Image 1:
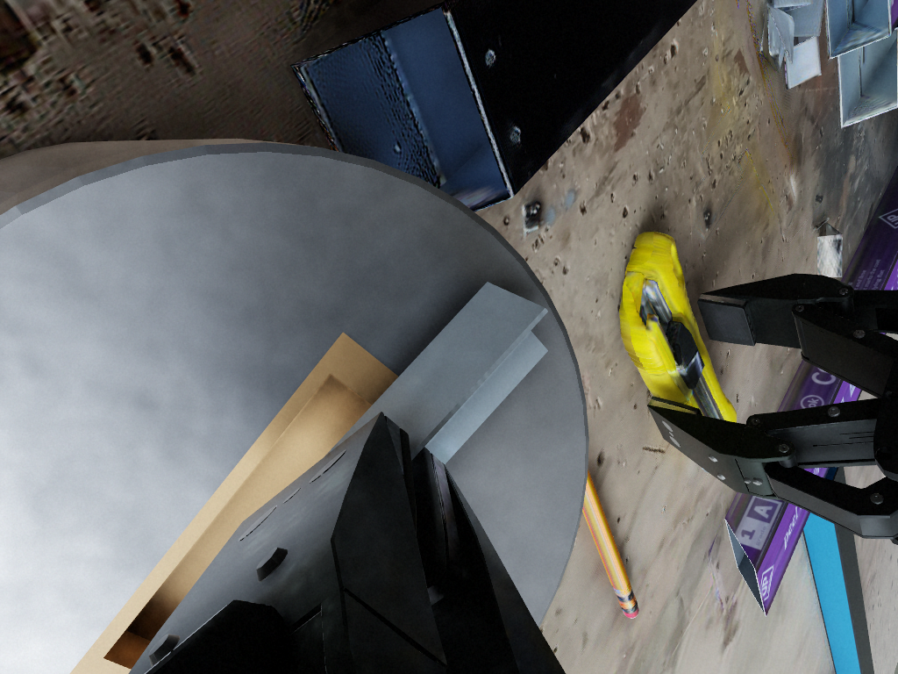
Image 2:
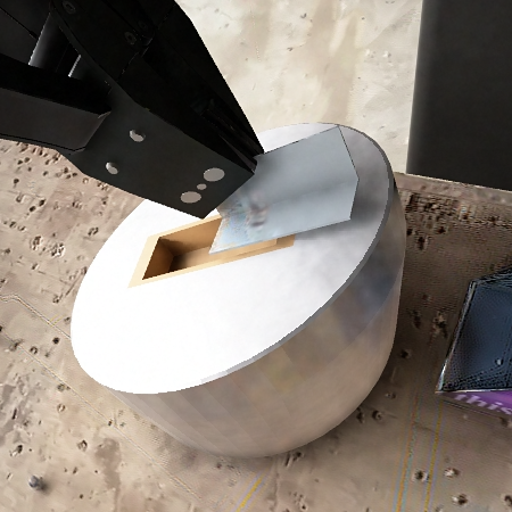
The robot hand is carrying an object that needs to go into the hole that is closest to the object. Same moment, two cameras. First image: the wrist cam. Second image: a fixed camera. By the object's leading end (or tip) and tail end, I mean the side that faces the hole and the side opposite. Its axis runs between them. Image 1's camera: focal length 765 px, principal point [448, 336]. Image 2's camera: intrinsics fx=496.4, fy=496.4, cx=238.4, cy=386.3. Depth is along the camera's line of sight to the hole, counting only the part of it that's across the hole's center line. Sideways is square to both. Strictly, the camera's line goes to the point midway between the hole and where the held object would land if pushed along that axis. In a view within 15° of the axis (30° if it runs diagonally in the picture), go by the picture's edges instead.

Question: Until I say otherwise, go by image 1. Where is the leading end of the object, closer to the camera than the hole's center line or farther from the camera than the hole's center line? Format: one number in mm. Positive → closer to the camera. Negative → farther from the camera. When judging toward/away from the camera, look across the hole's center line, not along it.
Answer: 2.1

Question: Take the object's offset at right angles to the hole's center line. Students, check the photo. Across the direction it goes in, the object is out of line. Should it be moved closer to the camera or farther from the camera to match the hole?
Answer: Farther

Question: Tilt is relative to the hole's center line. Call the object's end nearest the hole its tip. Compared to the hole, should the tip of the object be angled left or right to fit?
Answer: Left.

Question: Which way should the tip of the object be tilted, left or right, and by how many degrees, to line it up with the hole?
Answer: Left, 2 degrees

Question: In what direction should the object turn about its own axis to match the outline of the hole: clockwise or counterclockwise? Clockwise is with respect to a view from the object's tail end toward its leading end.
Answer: Counterclockwise

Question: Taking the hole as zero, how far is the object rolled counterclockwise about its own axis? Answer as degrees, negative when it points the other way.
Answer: -4
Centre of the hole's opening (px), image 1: [276, 544]
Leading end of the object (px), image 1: [418, 424]
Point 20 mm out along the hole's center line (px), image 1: [316, 616]
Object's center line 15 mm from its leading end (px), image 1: [459, 463]
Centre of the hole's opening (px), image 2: [210, 240]
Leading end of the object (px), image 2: [280, 219]
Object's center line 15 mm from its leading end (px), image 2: [257, 178]
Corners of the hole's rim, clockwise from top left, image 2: [158, 237], [285, 197], [275, 244], [141, 280]
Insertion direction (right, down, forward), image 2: [0.46, 0.54, 0.71]
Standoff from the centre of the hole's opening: 3.7 mm
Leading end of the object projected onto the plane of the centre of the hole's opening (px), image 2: [285, 228]
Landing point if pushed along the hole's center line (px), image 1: [409, 416]
